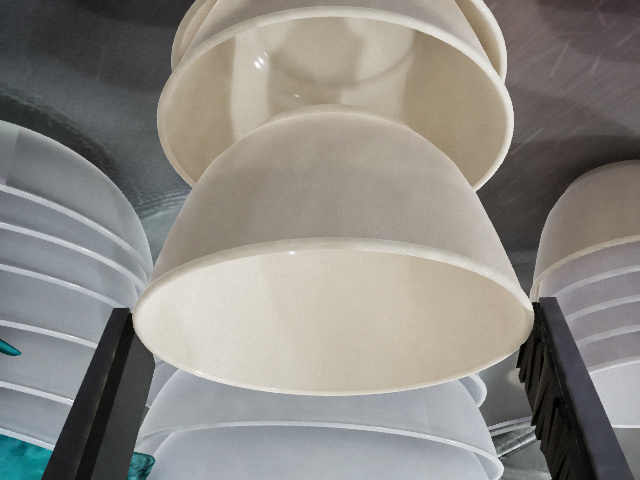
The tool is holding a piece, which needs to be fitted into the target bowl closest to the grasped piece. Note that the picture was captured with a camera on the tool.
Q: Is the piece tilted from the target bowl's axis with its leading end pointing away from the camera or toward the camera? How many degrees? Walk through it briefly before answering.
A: Leading end at (331, 164)
50 mm back along its center line: (332, 339)
If it were straight, that would be at (328, 338)
The difference has a component of 1.2 px away from the camera
At about 1.6 px/mm, that's 1.2 / 1.6 = 0.7 mm
Its tail end leans asin(0.7 / 50) = 1° that way, so its leading end points toward the camera
So: Toward, 1 degree
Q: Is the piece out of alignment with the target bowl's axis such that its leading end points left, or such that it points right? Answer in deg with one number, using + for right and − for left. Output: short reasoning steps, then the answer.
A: Leading end at (331, 164)
50 mm back along its center line: (332, 339)
If it were straight, that would be at (328, 338)
The difference has a component of 3.9 px right
At about 4.26 px/mm, that's 3.9 / 4.26 = 0.9 mm
Its tail end leans asin(0.9 / 50) = 1° that way, so its leading end points left
So: -1
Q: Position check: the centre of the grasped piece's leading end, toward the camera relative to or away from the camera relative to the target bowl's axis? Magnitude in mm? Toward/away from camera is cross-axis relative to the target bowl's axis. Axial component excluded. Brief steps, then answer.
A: Leading end at (331, 164), target bowl at (334, 145)
Gap along the axis ≈ 1.9 mm
Pushed straight in, it lands at (331, 158)
Its miss has a component of 12.6 px away from the camera
Scale that way ≈ 2.26 px/mm
Offset = 12.6 / 2.26 = 5.6 mm
So: Away, 5.6 mm
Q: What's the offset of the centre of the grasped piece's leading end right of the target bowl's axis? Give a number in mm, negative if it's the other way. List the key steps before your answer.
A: Leading end at (331, 164), target bowl at (334, 145)
Gap along the axis ≈ 1.9 mm
Pushed straight in, it lands at (331, 158)
Its miss has a component of 2.3 px left
Scale that way ≈ 3.75 px/mm
Offset = 2.3 / 3.75 = 0.6 mm
So: -0.6
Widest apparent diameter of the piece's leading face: 190 px
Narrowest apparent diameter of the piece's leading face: 110 px
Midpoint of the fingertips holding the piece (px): (333, 334)
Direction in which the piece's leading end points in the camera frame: [0.00, -0.88, 0.48]
